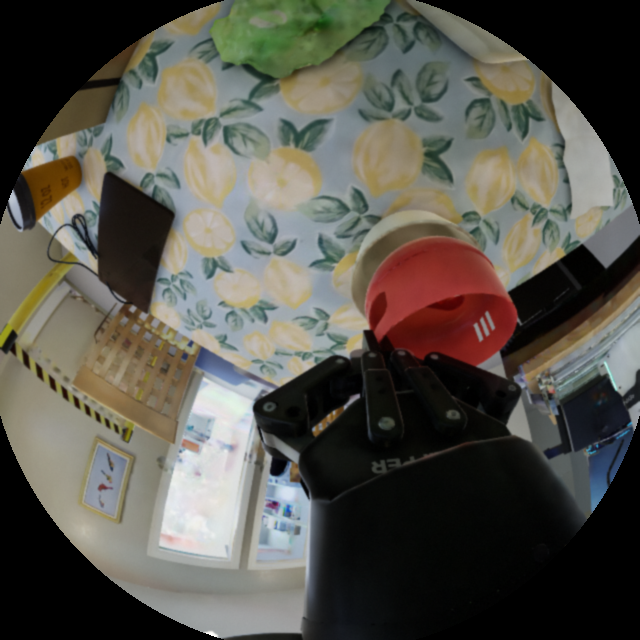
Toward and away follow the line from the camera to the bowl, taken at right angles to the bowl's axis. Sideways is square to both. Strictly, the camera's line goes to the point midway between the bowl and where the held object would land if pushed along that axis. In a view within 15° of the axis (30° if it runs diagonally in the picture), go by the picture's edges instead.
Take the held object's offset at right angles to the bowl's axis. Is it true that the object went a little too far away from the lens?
No

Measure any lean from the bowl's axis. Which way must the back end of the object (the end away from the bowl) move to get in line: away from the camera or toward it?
Toward it

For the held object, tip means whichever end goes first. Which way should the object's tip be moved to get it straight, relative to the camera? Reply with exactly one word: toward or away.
away

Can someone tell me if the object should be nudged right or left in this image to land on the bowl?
It should be nudged left.

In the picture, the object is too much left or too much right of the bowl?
Too much right

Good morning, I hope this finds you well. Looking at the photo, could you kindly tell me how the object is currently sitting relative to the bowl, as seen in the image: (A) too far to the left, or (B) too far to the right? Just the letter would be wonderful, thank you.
B
